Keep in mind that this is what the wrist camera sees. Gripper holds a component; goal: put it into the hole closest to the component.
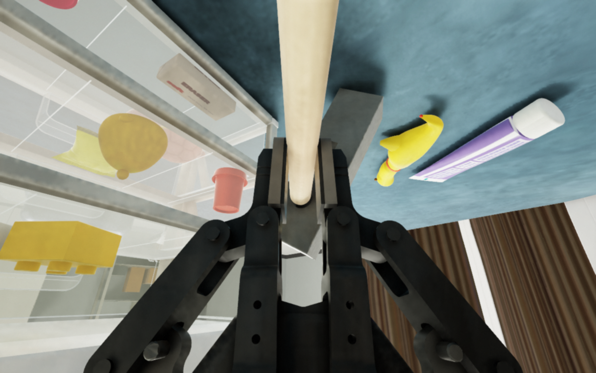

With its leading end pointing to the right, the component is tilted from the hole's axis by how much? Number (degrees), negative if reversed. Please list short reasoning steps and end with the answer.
Leading end at [300, 196]
50 mm back along its center line: [301, 163]
If it were straight, that would be at [277, 162]
The difference has a component of 23.3 px to the right
At about 1.75 px/mm, that's 23.3 / 1.75 = 13.3 mm
Its tail end leans asin(13.3 / 50) = 15° that way, so its leading end points to the left
Final answer: -15
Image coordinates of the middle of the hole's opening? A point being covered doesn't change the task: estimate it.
[301, 197]
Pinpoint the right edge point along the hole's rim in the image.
[312, 196]
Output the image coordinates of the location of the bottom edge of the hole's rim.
[301, 208]
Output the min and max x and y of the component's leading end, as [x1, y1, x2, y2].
[290, 186, 310, 205]
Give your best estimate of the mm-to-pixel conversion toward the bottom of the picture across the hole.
1.2
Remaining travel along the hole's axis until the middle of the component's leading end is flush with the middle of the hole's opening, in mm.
4.1 mm
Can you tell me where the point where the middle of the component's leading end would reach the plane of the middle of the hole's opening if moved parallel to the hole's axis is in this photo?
[301, 198]
